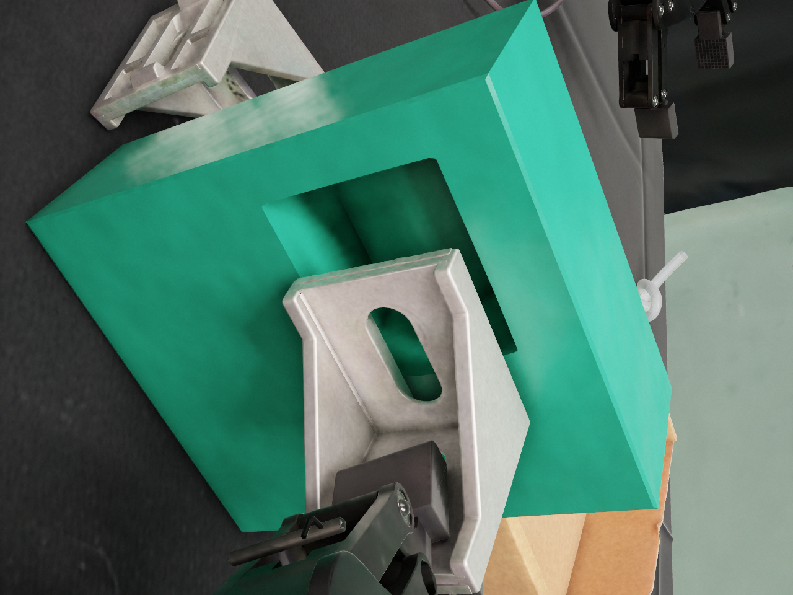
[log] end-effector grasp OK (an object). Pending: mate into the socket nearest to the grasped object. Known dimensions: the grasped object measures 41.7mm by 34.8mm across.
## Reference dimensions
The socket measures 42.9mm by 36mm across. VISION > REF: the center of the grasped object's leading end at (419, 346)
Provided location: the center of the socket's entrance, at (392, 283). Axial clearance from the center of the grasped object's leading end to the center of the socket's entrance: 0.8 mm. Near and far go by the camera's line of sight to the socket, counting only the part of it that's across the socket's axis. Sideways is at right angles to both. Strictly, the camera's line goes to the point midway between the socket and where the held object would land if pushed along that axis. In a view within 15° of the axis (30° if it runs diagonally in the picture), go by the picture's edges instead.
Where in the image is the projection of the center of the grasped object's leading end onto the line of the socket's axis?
(391, 285)

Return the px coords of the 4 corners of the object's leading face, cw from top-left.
(362, 271), (399, 264), (471, 415), (436, 418)

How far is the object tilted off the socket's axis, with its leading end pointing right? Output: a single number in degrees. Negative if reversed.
1

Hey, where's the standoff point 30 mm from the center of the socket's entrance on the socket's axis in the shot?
(332, 389)

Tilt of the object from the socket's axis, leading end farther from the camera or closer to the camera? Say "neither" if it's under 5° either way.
neither

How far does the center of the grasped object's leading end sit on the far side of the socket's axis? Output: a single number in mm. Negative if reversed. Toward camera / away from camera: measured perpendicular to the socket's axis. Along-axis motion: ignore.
10.1

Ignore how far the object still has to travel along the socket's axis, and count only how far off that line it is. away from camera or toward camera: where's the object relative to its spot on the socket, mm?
away from camera, 10.1 mm

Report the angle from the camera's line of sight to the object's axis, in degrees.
43

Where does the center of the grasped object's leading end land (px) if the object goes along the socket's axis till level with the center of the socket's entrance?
(420, 343)

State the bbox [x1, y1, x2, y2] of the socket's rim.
[260, 155, 524, 384]
